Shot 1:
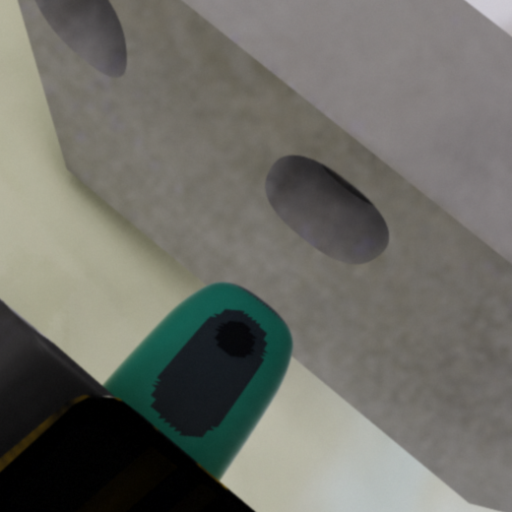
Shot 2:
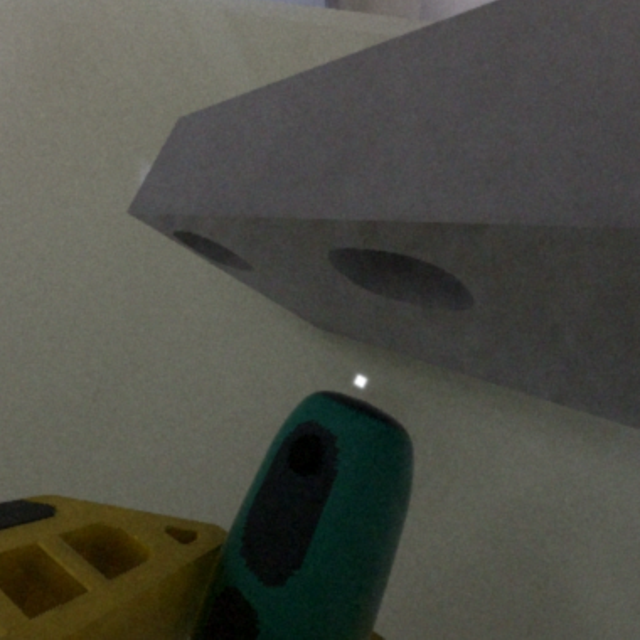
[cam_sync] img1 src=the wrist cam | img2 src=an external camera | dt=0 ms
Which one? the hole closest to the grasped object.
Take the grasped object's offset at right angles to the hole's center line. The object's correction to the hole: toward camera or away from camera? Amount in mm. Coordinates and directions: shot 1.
Toward camera, 2.3 mm.

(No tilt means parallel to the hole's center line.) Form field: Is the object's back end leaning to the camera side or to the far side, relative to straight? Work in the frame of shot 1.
The back end leans 2° to the camera side.
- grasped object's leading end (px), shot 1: (258, 305)
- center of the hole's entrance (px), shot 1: (322, 213)
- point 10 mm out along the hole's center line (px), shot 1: (297, 244)
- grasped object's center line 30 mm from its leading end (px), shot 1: (173, 415)
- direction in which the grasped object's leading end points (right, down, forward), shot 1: [0.61, -0.74, 0.27]
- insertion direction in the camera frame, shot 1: [0.63, -0.74, 0.24]
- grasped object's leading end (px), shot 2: (364, 400)
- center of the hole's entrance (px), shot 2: (396, 281)
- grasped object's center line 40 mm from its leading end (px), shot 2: (284, 608)
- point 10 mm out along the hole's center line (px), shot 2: (379, 323)
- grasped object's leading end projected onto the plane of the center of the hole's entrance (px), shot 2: (408, 286)
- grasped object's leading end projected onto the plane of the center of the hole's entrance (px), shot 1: (325, 223)

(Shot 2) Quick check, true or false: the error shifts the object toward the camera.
False
